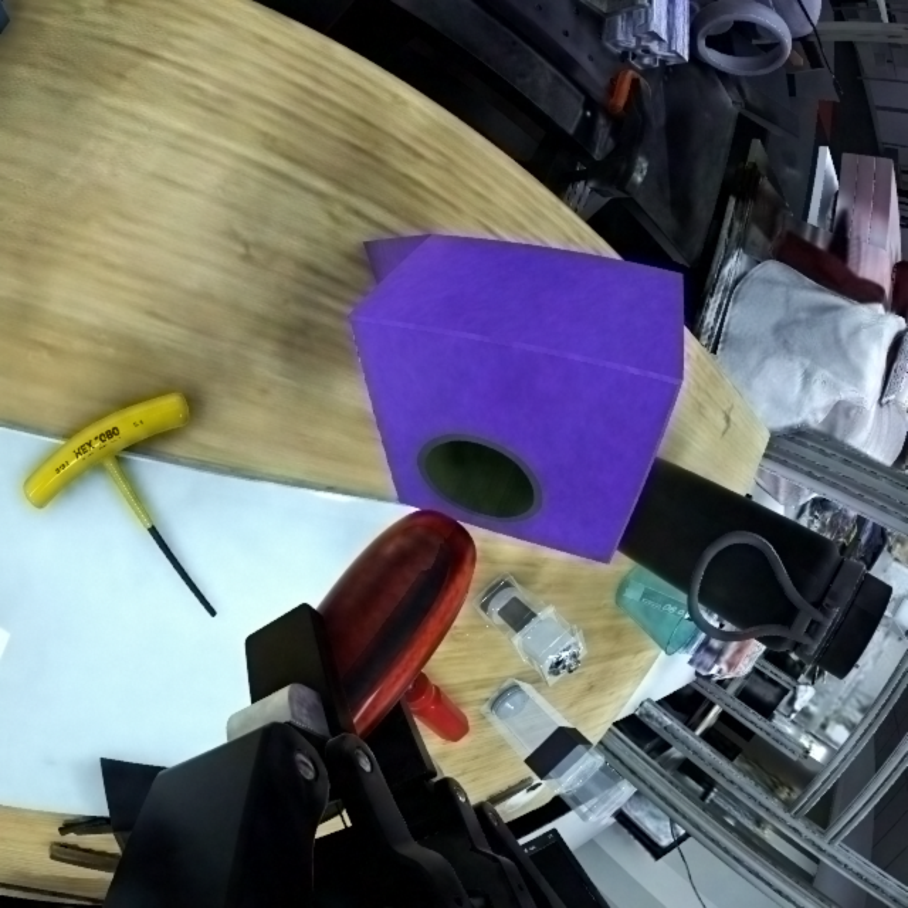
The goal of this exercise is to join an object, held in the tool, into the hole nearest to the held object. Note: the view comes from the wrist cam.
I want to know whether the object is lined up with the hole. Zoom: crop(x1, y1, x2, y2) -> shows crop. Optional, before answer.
crop(160, 390, 630, 860)
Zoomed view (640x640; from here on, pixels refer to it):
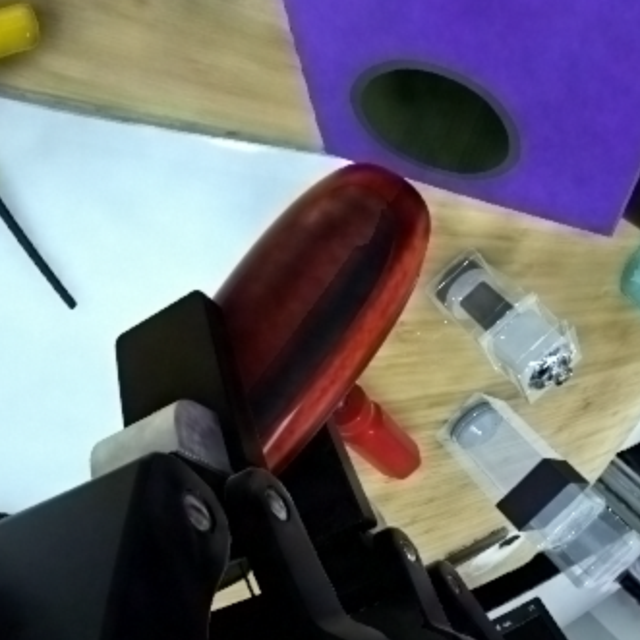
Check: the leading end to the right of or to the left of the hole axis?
Left
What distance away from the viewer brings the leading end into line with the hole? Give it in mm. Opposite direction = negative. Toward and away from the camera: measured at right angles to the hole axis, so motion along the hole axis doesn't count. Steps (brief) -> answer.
Leading end at [396, 184], hole at [433, 125]
Gap along the axis ≈ 14.5 mm
Pushed straight in, it lands at [419, 134]
Its miss has a component of 14.5 px away from the viewer
Scale that way ≈ 2.36 px/mm
Offset = 14.5 / 2.36 = 6.1 mm
Answer: -6.1
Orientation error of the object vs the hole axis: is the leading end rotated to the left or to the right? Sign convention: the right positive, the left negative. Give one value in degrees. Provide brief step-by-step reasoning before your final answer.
Leading end at [396, 184]
50 mm back along its center line: [260, 370]
If it were straight, that would be at [296, 390]
The difference has a component of 41.4 px to the left
At about 5.18 px/mm, that's 41.4 / 5.18 = 8.0 mm
Its back end leans asin(8.0 / 50) = 9° that way, so its leading end points to the right
Answer: +9
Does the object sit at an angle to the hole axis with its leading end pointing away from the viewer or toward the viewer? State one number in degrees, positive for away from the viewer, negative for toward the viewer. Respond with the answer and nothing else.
-3
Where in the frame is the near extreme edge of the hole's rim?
[454, 80]
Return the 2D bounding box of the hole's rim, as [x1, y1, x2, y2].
[361, 68, 509, 173]
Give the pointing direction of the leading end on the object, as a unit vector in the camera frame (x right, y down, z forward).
[0.53, -0.67, 0.52]
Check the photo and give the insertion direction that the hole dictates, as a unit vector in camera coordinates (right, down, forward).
[0.38, -0.72, 0.58]
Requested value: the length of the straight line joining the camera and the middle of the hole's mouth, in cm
14.2 cm
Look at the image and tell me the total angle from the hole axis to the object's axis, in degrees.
10 degrees
